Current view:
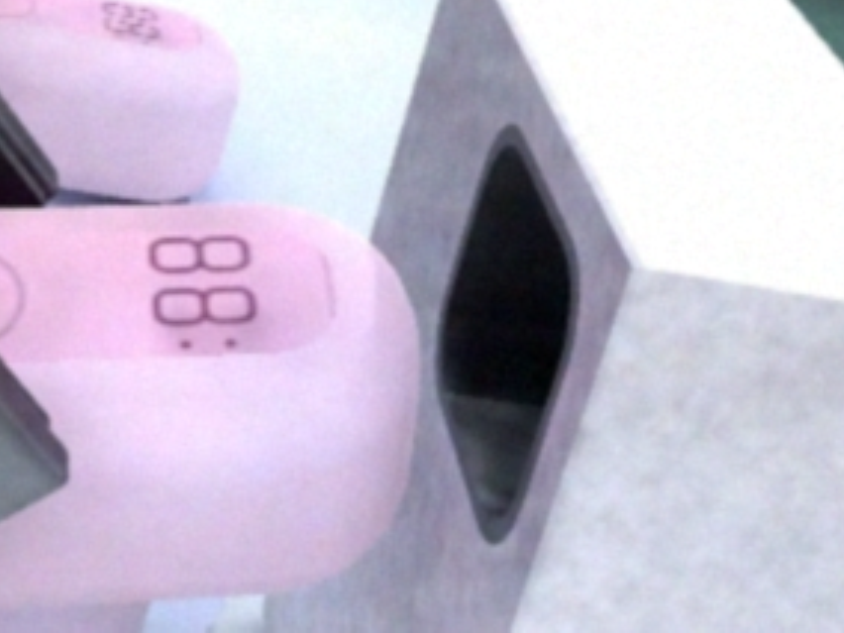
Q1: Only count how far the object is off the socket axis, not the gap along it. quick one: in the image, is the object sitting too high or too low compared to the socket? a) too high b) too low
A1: b
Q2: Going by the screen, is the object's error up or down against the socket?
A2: The error is down on the screen.
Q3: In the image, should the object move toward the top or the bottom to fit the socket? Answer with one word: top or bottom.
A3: top
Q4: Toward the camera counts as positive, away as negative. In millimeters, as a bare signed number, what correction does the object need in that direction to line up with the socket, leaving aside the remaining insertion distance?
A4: 4.4
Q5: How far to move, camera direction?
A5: 4.4 mm toward the camera.
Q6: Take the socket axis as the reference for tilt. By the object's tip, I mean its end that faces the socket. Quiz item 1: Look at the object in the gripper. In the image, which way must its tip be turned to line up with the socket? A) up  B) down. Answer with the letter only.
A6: B
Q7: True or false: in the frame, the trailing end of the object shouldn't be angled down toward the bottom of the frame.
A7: True
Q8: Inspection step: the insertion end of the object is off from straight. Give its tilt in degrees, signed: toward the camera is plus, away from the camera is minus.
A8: 6°
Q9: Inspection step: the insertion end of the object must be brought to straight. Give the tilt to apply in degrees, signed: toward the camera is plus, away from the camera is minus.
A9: -6°
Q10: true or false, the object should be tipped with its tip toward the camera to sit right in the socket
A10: false
